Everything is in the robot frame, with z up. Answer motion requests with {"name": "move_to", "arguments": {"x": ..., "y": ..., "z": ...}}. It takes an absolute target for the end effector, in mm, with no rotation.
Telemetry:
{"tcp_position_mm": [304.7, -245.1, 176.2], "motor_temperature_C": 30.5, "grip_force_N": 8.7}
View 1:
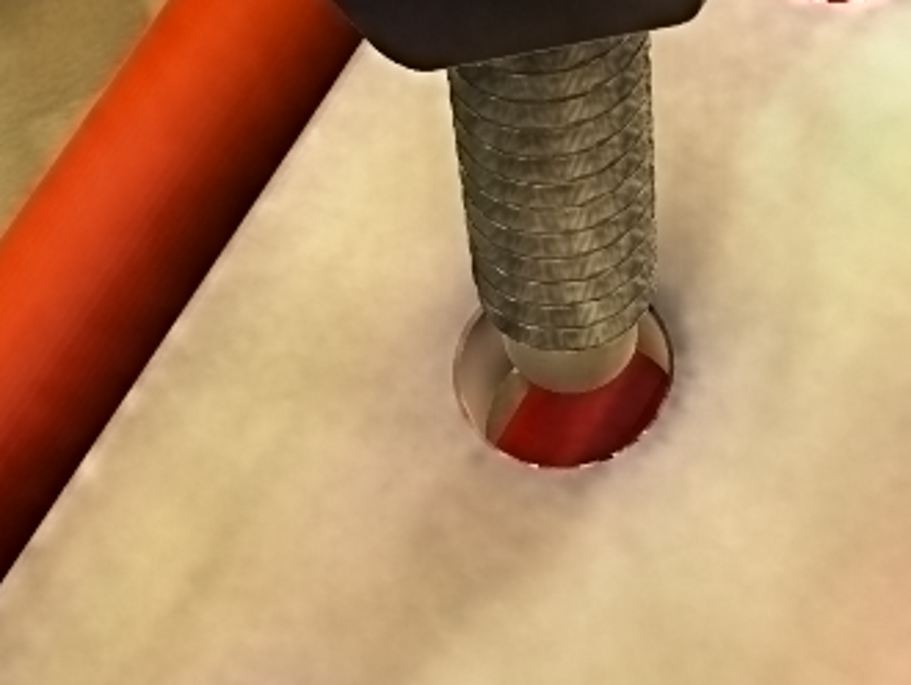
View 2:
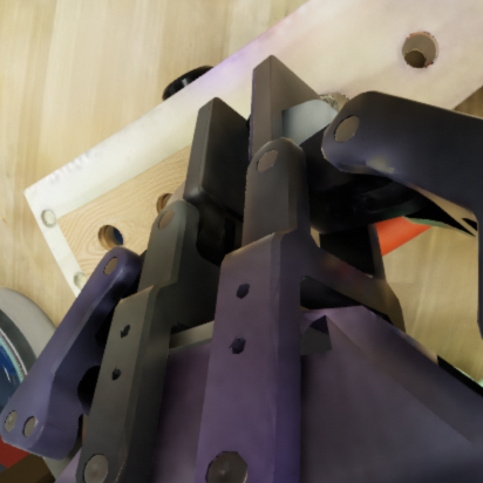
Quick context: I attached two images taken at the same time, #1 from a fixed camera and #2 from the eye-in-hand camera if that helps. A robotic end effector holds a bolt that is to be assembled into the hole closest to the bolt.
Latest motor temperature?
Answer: 30.5 C
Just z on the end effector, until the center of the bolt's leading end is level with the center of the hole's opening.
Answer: {"name": "move_to", "arguments": {"x": 304.7, "y": -245.1, "z": 169.5}}
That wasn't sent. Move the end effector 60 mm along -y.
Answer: {"name": "move_to", "arguments": {"x": 304.7, "y": -305.1, "z": 176.2}}
